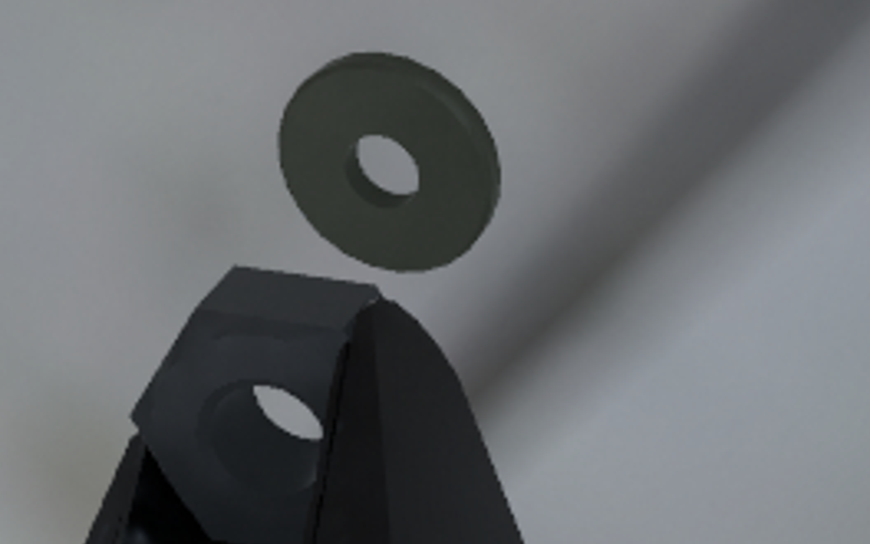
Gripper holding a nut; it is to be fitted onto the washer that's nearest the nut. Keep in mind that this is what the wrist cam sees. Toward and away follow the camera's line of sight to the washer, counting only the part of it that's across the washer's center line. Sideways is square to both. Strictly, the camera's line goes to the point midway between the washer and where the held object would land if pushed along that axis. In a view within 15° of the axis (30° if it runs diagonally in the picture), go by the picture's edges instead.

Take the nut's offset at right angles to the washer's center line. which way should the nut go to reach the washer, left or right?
left

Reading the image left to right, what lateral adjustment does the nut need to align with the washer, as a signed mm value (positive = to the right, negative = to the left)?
-5 mm

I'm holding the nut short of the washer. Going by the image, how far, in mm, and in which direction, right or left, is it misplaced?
5 mm, right

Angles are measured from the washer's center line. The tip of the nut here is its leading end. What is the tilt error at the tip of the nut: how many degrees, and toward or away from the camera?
10° away from the camera

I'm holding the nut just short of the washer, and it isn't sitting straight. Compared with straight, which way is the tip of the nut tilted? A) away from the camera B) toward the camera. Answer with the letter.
A

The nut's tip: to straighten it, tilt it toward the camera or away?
Toward, by 10°.
